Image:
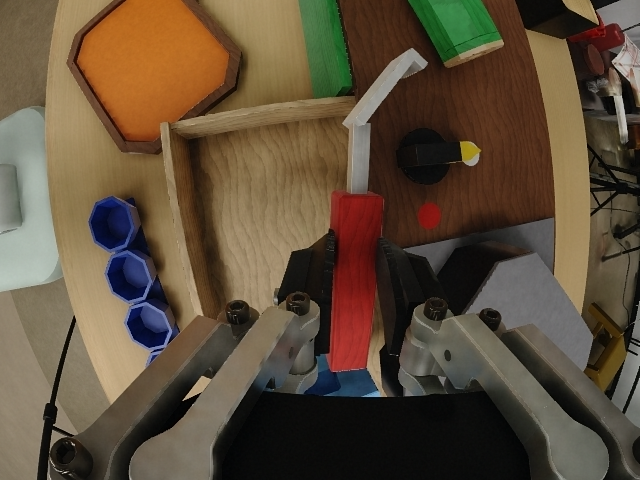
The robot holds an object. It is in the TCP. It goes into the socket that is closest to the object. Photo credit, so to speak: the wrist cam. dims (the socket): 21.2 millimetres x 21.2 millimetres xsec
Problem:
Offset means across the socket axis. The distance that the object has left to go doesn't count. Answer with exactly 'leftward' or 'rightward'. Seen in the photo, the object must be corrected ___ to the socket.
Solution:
leftward
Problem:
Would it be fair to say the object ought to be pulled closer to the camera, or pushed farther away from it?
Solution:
pushed
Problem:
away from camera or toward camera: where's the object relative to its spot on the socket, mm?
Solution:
toward camera, 4.6 mm
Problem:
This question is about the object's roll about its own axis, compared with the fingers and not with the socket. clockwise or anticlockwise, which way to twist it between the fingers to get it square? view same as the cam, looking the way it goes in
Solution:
clockwise
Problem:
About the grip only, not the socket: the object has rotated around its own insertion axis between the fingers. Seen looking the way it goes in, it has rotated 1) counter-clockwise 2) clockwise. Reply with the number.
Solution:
1
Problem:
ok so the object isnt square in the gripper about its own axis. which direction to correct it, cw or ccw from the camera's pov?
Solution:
cw
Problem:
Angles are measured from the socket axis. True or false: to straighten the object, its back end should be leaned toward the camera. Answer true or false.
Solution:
false
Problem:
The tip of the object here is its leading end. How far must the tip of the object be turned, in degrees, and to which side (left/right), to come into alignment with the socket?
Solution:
18 degrees, right
